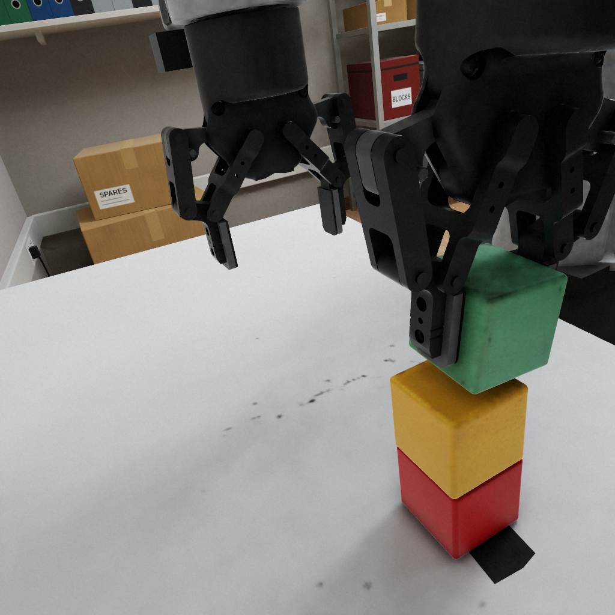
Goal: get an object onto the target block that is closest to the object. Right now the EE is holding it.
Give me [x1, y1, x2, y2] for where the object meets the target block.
[295, 220, 615, 540]
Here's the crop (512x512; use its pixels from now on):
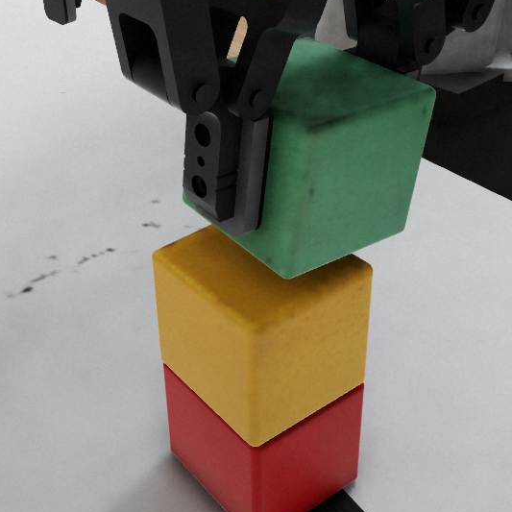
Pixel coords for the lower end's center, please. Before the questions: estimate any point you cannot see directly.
(288, 217)
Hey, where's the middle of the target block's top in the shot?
(257, 256)
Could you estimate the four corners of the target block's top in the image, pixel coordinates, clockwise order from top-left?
(149, 250), (261, 197), (375, 264), (252, 331)
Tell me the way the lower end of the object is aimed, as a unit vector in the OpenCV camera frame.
[0.04, 0.88, 0.48]
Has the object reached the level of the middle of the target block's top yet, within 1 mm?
No
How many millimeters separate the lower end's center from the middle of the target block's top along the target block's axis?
7.1 mm
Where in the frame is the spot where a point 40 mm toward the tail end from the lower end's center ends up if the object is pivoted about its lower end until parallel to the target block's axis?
(289, 101)
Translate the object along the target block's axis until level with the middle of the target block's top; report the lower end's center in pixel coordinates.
(288, 236)
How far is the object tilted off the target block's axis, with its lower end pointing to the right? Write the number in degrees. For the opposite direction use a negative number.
-6.2
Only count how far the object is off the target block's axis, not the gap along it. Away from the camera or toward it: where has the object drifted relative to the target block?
Away from it
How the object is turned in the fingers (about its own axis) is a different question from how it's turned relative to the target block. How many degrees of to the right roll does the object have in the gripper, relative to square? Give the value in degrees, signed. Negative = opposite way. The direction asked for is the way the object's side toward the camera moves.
-0.6
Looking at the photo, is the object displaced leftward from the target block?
No
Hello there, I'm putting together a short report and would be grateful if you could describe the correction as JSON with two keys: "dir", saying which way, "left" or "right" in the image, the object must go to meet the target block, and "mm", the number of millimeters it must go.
{"dir": "left", "mm": 9.0}
